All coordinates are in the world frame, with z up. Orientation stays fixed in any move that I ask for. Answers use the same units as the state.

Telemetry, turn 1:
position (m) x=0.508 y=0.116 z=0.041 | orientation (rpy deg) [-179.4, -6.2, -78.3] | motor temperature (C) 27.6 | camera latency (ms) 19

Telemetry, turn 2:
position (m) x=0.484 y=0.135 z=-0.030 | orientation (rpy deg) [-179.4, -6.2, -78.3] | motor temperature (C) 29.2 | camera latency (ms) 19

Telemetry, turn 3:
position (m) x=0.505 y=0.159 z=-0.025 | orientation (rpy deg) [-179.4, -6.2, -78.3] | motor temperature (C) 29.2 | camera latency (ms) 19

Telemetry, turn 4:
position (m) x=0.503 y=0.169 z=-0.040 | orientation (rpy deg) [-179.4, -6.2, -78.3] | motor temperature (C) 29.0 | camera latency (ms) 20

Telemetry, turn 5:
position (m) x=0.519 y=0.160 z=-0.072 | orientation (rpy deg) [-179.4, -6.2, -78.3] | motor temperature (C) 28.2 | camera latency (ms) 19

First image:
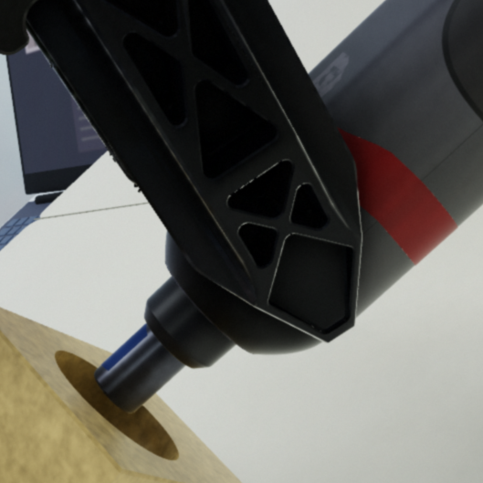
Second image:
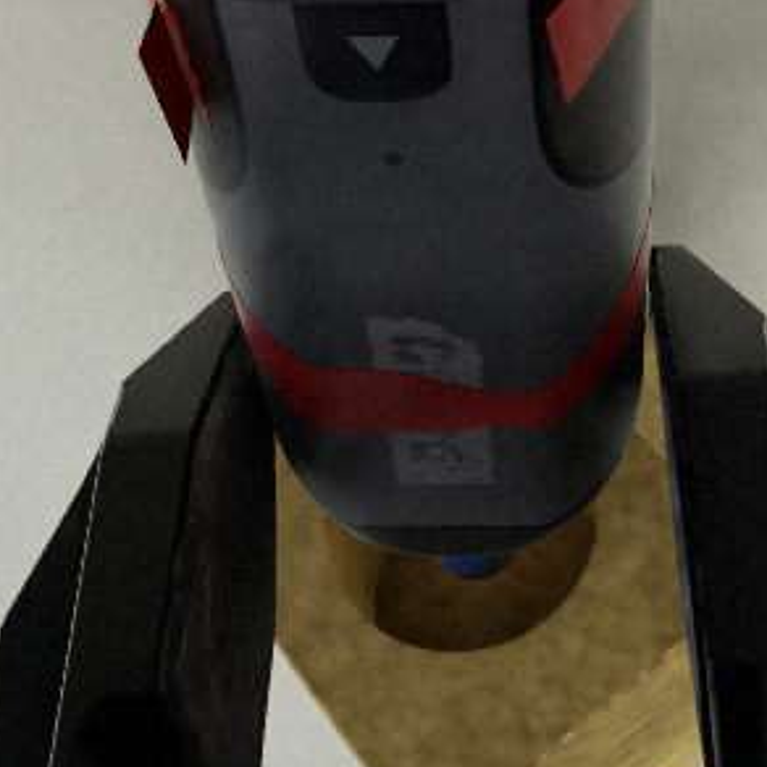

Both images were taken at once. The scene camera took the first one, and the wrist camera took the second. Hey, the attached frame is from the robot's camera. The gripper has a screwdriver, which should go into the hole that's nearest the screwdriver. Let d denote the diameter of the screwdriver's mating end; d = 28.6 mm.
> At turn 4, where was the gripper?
x=0.503 y=0.169 z=-0.040
